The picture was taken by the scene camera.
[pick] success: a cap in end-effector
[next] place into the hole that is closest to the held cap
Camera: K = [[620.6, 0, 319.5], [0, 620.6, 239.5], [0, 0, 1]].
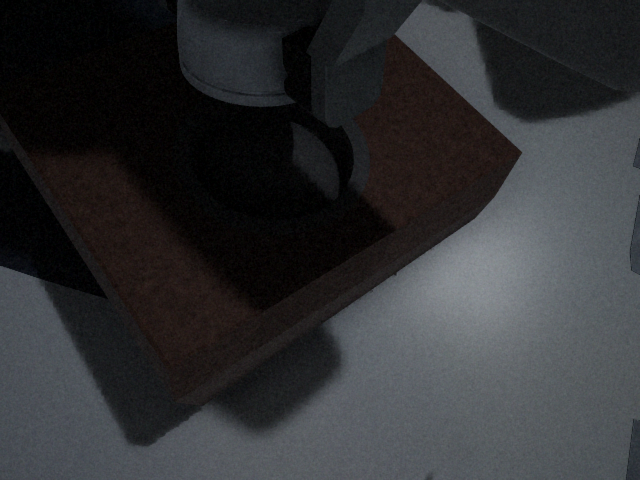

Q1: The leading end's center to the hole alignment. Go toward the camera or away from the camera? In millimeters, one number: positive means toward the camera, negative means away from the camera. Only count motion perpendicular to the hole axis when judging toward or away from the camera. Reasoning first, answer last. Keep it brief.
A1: Leading end at [259, 62], hole at [273, 151]
Gap along the axis ≈ 21.8 mm
Pushed straight in, it lands at [255, 120]
Its miss has a component of 28.8 px away from the camera
Scale that way ≈ 2.68 px/mm
Offset = 28.8 / 2.68 = 10.7 mm
So: 10.7

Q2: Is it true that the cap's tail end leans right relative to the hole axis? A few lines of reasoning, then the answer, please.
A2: Leading end at [259, 62]
10 mm back along its center line: [259, 26]
If it were straight, that would be at [261, 31]
The difference has a component of 2.5 px left
At about 4.1 px/mm, that's 2.5 / 4.1 = 0.6 mm
Its tail end leans asin(0.6 / 10) = 3° that way, so its leading end points right
So: No

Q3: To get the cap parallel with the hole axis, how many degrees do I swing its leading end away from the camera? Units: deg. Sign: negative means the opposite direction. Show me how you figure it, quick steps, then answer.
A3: If it were straight, the cap would be seen about 48° from end-on
It's seen about 59° from end-on
Its tail end leans 59 - 48 = 11° away from the camera, so its leading end points toward the camera
So: 11
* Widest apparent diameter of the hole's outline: 164 px
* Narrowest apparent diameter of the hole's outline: 126 px
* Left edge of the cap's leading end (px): [180, 58]
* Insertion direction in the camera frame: [-0.13, 0.53, 0.84]
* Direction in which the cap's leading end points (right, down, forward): [-0.07, 0.69, 0.72]
